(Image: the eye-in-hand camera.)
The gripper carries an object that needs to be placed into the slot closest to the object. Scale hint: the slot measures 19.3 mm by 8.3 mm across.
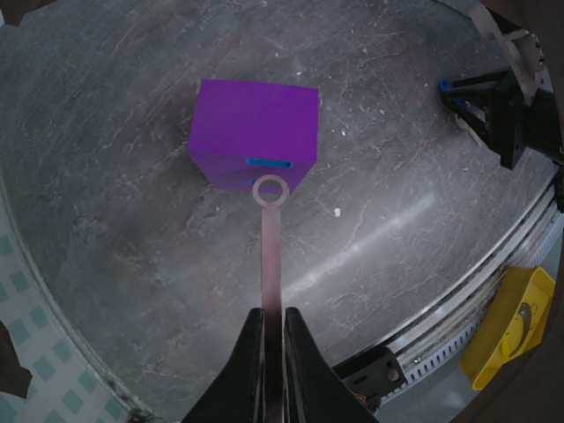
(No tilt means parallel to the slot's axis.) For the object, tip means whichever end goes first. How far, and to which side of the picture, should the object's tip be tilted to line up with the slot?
5° to the right
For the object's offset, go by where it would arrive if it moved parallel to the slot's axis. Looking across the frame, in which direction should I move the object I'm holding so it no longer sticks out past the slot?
To the left.
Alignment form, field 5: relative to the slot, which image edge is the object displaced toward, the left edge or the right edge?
Right edge
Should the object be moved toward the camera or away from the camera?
toward the camera
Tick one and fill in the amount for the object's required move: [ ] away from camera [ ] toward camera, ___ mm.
Toward camera, 3.1 mm
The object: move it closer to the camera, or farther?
Closer
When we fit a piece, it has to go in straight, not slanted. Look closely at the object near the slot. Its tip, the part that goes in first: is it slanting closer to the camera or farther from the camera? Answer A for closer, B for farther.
B
